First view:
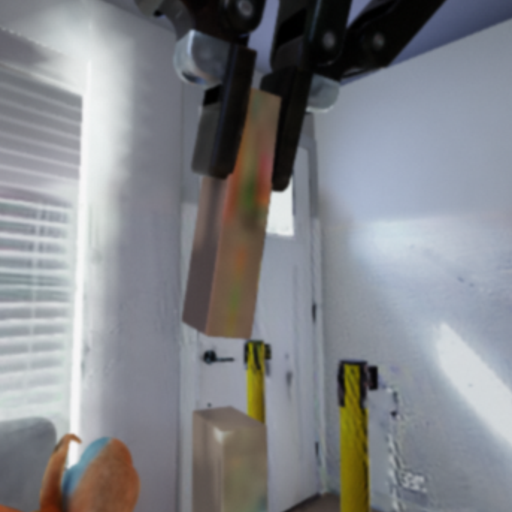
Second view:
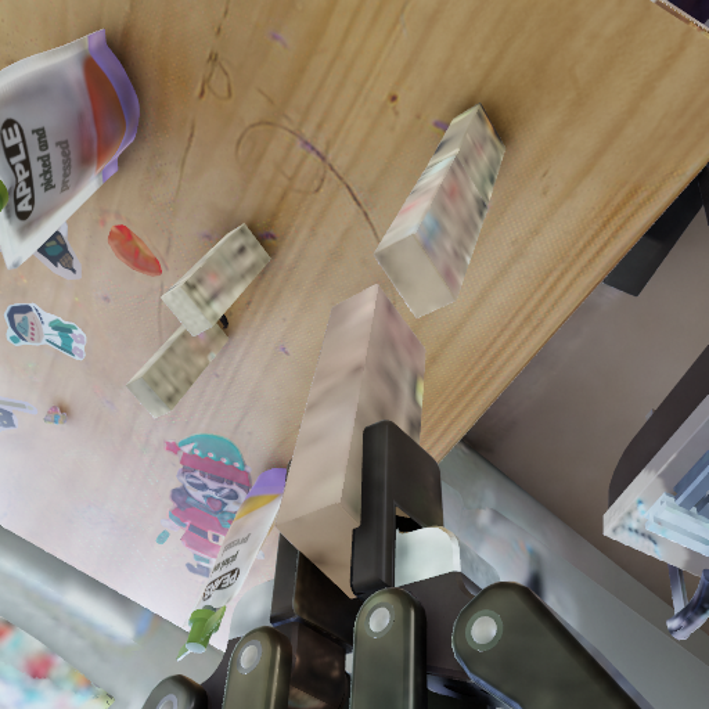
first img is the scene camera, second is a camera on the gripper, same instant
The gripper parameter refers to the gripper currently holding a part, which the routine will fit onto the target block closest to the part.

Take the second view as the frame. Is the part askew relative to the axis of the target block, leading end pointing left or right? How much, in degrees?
left, 9°
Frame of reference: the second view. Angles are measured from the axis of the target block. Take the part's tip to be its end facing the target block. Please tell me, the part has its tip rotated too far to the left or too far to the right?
Too far to the left.
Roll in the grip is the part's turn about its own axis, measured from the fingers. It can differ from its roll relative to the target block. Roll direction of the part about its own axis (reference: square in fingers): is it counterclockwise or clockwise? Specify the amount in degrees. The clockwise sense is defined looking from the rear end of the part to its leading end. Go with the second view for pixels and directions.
clockwise, 1°
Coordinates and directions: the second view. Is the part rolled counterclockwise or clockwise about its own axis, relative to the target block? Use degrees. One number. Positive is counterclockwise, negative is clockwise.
-1
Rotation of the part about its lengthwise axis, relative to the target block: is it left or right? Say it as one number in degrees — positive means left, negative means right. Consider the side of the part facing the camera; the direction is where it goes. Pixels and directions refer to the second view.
-1
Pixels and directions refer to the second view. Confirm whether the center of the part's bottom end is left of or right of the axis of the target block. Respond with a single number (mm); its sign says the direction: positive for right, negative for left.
-3.0
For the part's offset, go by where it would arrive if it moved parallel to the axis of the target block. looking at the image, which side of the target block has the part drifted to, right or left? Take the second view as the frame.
left
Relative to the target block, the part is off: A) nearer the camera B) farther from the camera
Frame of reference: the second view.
B
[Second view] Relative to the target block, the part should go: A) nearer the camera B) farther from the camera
A
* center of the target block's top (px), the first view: (227, 417)
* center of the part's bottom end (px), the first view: (213, 330)
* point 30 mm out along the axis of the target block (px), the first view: (226, 321)
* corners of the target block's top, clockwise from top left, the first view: (191, 410), (231, 405), (268, 424), (221, 431)
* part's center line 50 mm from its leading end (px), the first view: (236, 178)
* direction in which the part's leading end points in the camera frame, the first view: [-0.15, 0.99, -0.05]
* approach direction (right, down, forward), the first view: [0.00, 0.99, -0.12]
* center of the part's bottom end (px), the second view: (379, 328)
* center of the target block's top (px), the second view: (414, 277)
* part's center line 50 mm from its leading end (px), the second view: (358, 458)
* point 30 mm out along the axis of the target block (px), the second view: (391, 329)
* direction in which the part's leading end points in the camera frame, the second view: [0.12, -0.59, 0.80]
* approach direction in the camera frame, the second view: [0.27, -0.55, 0.79]
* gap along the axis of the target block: 27.2 mm
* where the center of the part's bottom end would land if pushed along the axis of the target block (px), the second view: (401, 282)
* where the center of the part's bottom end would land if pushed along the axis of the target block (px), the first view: (214, 418)
